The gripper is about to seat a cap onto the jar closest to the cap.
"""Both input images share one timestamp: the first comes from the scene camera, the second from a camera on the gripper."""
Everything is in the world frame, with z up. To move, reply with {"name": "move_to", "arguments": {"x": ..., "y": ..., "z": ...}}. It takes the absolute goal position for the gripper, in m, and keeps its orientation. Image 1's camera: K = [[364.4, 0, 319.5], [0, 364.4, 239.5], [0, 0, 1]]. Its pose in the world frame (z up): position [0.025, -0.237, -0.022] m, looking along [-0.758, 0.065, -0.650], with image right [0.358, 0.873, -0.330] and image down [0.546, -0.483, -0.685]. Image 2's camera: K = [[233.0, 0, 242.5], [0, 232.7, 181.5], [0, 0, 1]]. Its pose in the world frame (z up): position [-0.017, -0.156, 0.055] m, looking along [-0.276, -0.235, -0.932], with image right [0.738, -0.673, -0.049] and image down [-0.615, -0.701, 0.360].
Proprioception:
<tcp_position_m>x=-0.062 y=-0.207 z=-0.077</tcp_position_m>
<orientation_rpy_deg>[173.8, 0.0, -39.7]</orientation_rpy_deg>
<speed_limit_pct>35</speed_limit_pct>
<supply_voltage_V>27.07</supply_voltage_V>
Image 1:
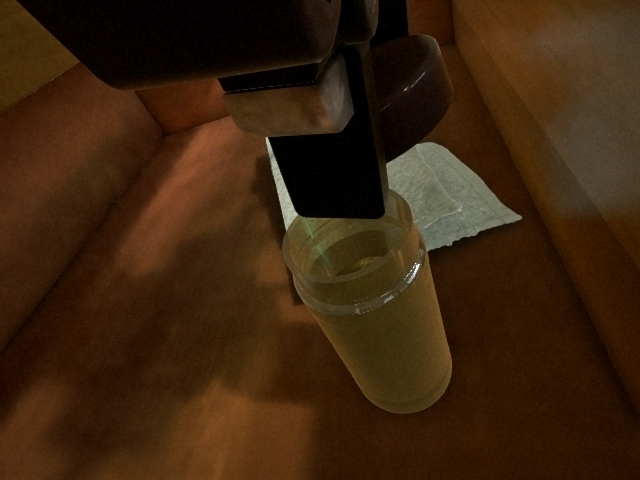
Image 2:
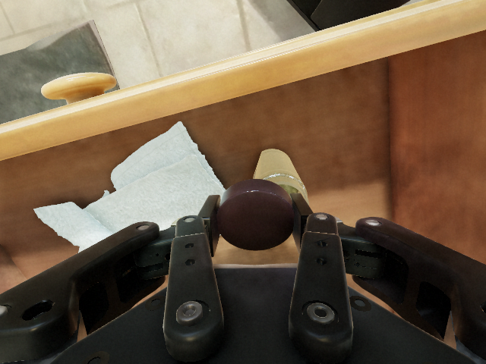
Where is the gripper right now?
x=-0.062 y=-0.207 z=-0.077
